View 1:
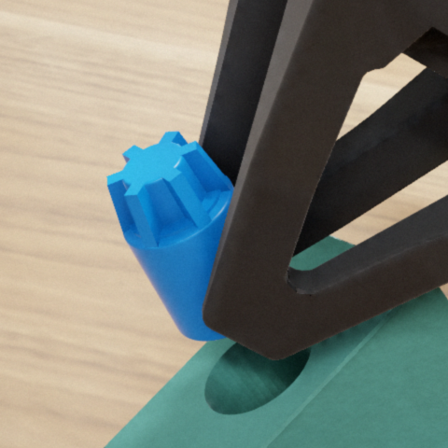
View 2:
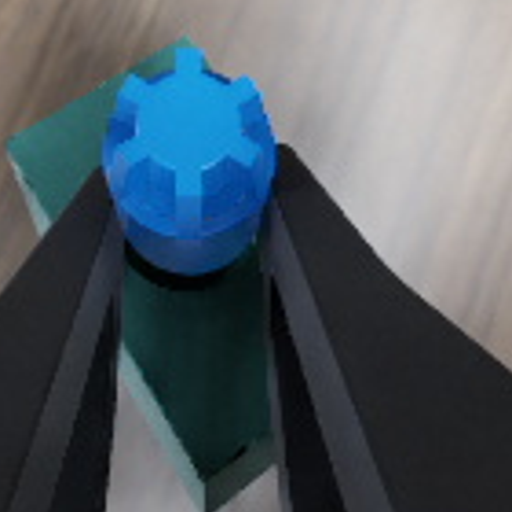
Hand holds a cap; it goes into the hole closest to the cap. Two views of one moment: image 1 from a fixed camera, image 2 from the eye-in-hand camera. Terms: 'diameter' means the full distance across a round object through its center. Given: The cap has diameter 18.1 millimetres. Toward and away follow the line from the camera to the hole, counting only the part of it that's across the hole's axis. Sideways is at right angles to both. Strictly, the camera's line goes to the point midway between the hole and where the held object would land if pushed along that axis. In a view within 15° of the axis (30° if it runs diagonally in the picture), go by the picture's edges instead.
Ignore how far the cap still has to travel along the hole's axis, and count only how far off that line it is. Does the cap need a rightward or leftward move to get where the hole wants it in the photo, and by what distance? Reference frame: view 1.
Leftward, 2.6 mm
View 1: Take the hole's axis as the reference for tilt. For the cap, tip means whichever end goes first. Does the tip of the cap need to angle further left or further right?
Further right
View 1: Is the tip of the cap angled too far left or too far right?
Too far left
